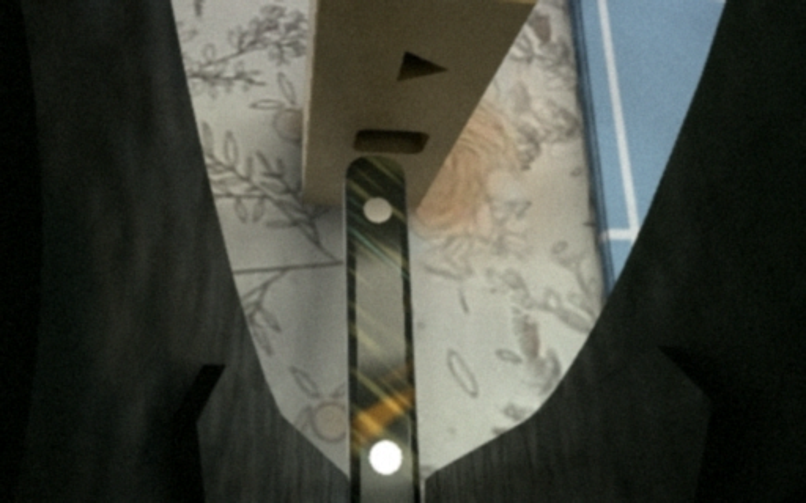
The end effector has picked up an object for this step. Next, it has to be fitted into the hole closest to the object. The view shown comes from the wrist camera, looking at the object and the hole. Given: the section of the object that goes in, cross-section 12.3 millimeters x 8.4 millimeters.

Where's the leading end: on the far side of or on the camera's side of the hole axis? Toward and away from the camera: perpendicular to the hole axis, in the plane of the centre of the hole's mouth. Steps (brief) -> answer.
Leading end at (373, 163), hole at (390, 142)
Gap along the axis ≈ 3.5 mm
Pushed straight in, it lands at (373, 147)
Its miss has a component of 5.4 px away from the camera
Scale that way ≈ 2.05 px/mm
Offset = 5.4 / 2.05 = 2.6 mm
Answer: Far side
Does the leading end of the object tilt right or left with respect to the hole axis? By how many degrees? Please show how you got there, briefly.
Leading end at (373, 163)
50 mm back along its center line: (381, 407)
If it were straight, that would be at (377, 411)
The difference has a component of 4.1 px right
At about 5.51 px/mm, that's 4.1 / 5.51 = 0.7 mm
Its rear end leans asin(0.7 / 50) = 1° that way, so its leading end points left
Answer: Left, 1 deg
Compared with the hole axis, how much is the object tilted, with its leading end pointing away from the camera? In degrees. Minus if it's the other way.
8
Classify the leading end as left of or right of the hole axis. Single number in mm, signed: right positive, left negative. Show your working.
Leading end at (373, 163), hole at (390, 142)
Gap along the axis ≈ 3.5 mm
Pushed straight in, it lands at (373, 147)
Its miss has a component of 17.5 px left
Scale that way ≈ 4.85 px/mm
Offset = 17.5 / 4.85 = 3.6 mm
Answer: -3.6
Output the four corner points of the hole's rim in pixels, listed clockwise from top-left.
(357, 128), (431, 132), (420, 154), (351, 151)
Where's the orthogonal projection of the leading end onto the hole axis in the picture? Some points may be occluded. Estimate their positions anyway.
(391, 157)
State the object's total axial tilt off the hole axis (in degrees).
8 deg
